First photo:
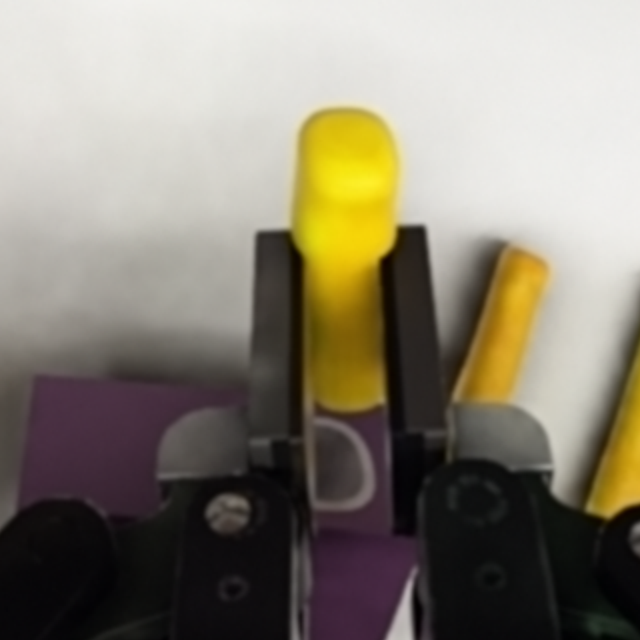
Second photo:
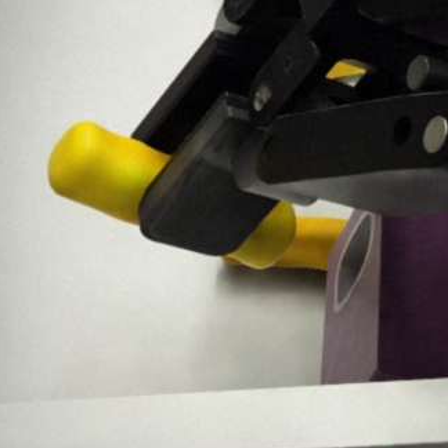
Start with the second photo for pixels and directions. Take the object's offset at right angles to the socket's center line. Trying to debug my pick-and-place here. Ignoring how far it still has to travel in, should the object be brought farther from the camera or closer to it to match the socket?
Closer

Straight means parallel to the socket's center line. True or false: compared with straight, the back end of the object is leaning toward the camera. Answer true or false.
true

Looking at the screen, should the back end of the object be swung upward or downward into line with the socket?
downward

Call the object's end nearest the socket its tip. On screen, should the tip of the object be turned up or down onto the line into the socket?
up

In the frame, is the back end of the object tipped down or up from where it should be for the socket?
up
